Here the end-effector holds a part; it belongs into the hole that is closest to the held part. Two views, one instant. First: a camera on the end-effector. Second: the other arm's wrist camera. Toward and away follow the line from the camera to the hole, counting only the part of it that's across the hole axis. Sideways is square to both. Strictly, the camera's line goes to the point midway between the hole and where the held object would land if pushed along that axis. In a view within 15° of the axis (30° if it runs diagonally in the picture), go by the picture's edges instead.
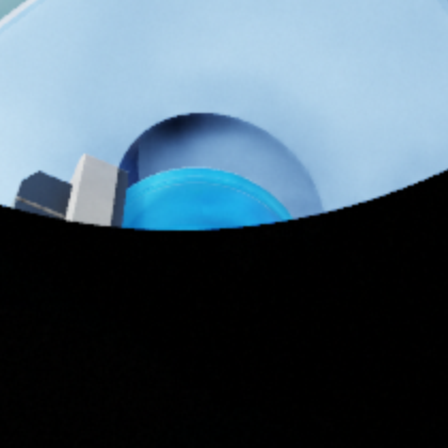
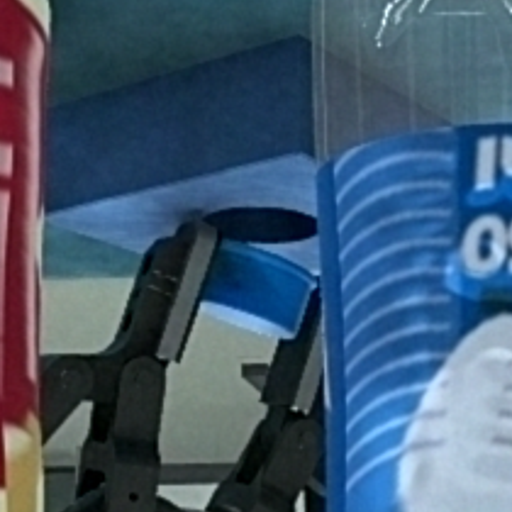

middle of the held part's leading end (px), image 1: [196, 264]
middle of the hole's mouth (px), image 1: [217, 213]
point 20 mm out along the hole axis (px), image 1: [176, 282]
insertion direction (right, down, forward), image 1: [0.32, -0.50, 0.80]
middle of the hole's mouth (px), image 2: [262, 225]
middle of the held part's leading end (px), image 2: [262, 259]
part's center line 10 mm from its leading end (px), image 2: [251, 294]
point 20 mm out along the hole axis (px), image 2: [262, 296]
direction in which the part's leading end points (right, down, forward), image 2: [0.30, -0.95, 0.06]
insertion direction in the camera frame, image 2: [-0.01, -1.00, 0.07]
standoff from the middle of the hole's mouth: 10.4 mm
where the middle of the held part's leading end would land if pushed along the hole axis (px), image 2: [262, 222]
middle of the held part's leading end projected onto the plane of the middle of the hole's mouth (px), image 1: [217, 230]
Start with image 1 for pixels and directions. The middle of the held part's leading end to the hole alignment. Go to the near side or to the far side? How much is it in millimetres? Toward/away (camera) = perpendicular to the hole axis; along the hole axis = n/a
2.7 mm to the near side
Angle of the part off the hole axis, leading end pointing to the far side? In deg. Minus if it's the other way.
+11
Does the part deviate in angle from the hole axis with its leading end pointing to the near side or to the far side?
far side
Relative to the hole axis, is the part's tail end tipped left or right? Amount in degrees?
15 degrees right
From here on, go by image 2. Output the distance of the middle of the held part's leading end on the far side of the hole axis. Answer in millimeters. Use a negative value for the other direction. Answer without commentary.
-2.9
